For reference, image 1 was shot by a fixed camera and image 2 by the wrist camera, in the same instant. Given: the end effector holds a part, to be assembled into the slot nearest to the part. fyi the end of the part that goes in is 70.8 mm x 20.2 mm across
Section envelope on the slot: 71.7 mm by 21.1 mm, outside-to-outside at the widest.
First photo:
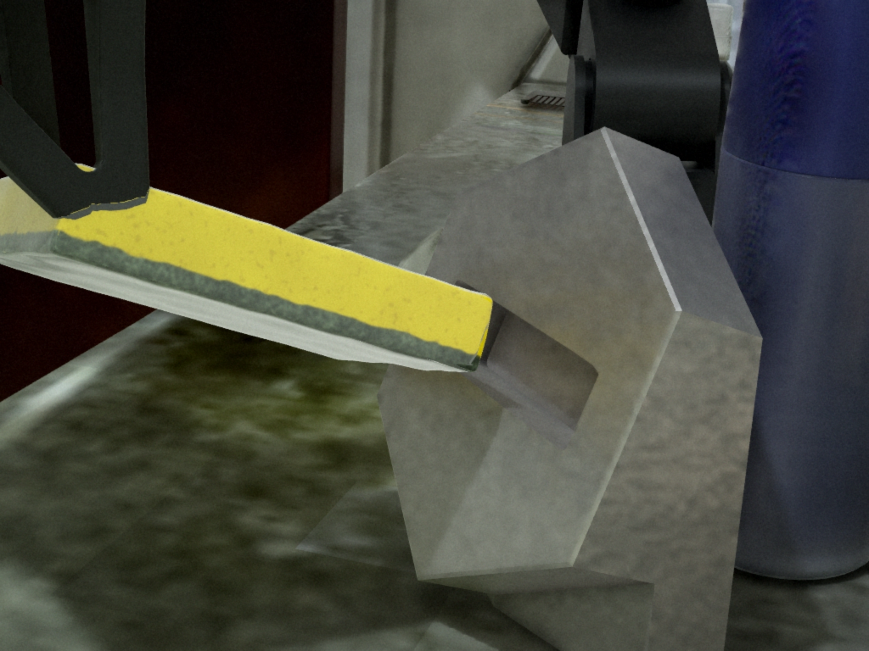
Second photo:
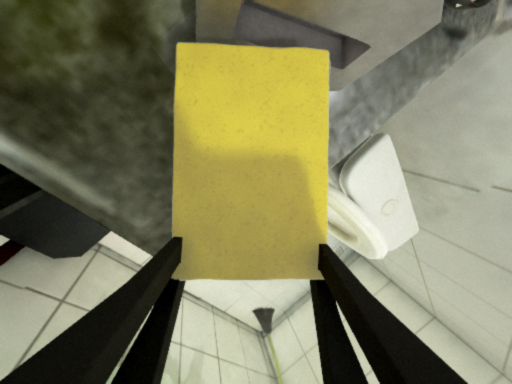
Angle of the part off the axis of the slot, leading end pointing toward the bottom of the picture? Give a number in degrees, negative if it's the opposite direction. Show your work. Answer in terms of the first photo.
Leading end at [414, 331]
50 mm back along its center line: [241, 280]
If it were straight, that would be at [241, 280]
The difference has a component of 0.7 px toward the top of the picture
At about 4.17 px/mm, that's 0.7 / 4.17 = 0.2 mm
Its rear end leans asin(0.2 / 50) = 0° that way
Answer: 0
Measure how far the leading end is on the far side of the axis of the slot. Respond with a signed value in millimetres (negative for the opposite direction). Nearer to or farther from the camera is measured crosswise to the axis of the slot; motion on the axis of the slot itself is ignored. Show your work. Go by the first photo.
The first photo: leading end at [414, 331], slot at [506, 358]
The second photo: leading end at [253, 58], slot at [303, 41]
Let g be the gap along the axis, d the offset away from the first photo's camera, and s the offset downward in the first photo
s ≈ 0.0 mm
In the first photo it looks 24.8 mm out along the axis: 0.83 g + 0.56 d = 24.8
In the second photo it looks -24.4 mm across the axis (right is positive): -0.92 d - 0.38 s = -24.4
Solving: g = 12.0 mm, d = 26.5 mm
Answer: +26.5
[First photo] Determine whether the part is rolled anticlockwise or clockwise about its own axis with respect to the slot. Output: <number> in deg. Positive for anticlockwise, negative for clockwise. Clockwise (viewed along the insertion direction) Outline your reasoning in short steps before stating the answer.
Across its leading end, its midline runs from [405, 369] to [422, 294]
Matched to the slot, that would run from [399, 366] to [428, 295]
So it's rolled about 17° anticlockwise
Answer: +17
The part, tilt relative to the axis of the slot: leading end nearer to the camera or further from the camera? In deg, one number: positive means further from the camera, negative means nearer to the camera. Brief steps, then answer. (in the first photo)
If it were straight, the part would be seen about 60° from end-on
It's seen about 60° from end-on
Its rear end leans 60 - 60 = 0°
Answer: 0
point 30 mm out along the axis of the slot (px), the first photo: [405, 328]
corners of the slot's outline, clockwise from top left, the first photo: [457, 277], [601, 368], [565, 453], [427, 350]
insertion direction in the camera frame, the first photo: [0.82, 0.24, 0.52]
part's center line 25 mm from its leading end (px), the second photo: [252, 108]
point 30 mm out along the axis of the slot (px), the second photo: [303, 99]
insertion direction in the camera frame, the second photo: [0.01, -1.00, 0.00]
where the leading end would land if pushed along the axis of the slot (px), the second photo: [253, 34]
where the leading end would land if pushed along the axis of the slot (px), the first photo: [452, 342]
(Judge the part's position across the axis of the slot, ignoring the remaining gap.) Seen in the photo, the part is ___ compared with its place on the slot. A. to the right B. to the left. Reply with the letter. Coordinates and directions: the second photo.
B
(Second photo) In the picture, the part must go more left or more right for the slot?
More right
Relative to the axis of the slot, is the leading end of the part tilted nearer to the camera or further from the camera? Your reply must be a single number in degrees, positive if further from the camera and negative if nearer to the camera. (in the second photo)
0
